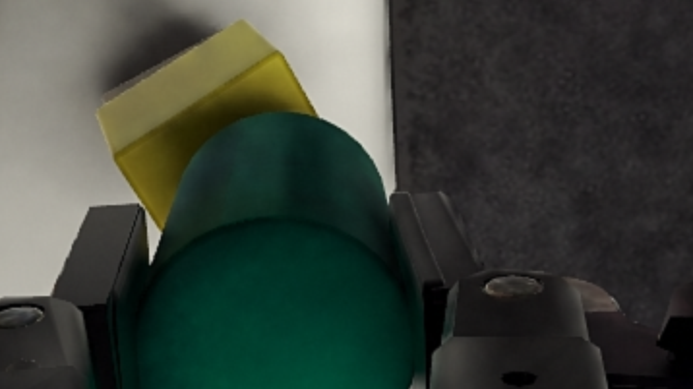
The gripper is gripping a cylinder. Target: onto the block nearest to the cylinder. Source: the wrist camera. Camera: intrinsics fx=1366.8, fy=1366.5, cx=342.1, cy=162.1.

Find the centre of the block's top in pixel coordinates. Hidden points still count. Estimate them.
(245,181)
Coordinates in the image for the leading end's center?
(280,213)
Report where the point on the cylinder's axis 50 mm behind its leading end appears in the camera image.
(281,346)
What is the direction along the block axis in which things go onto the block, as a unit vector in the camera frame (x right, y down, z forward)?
[-0.29, -0.26, 0.92]
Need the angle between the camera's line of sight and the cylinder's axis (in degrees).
17 degrees
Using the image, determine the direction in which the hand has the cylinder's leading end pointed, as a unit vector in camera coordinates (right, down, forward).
[-0.04, -0.25, 0.97]
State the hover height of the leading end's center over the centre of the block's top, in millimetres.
12 mm
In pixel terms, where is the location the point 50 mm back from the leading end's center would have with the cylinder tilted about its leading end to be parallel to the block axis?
(393,343)
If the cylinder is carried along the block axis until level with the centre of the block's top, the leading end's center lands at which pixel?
(261,190)
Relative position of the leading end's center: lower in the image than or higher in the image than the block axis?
lower
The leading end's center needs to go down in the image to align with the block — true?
no
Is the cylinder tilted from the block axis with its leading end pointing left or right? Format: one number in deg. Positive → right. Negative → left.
+14
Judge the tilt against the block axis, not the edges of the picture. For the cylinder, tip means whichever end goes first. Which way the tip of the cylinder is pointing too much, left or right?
It points too much to the right.
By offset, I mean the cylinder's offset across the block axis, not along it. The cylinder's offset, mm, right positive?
3 mm
